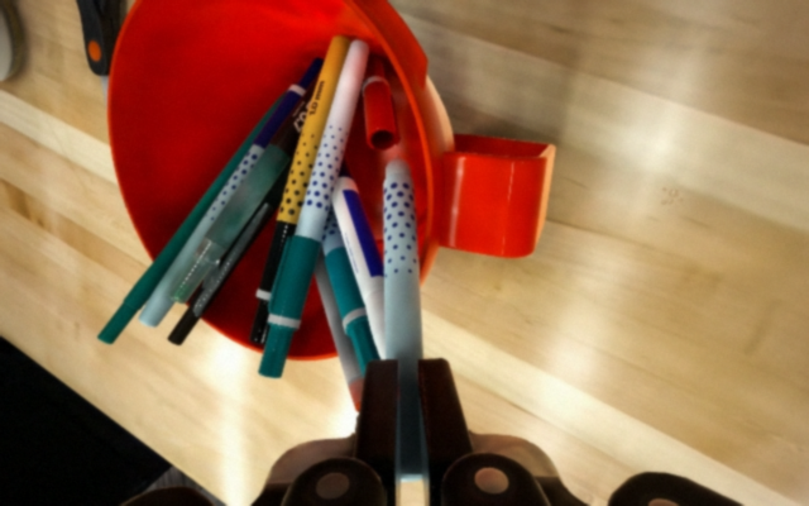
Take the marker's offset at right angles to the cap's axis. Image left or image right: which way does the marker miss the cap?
Image right
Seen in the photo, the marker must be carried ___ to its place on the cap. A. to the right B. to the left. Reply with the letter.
B
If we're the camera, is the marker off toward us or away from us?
toward us
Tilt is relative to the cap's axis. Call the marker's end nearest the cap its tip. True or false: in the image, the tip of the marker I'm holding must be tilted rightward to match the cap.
False
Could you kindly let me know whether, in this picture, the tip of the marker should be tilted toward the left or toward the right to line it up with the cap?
The tip should be tilted toward the left.
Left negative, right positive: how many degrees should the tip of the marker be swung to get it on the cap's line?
-4°
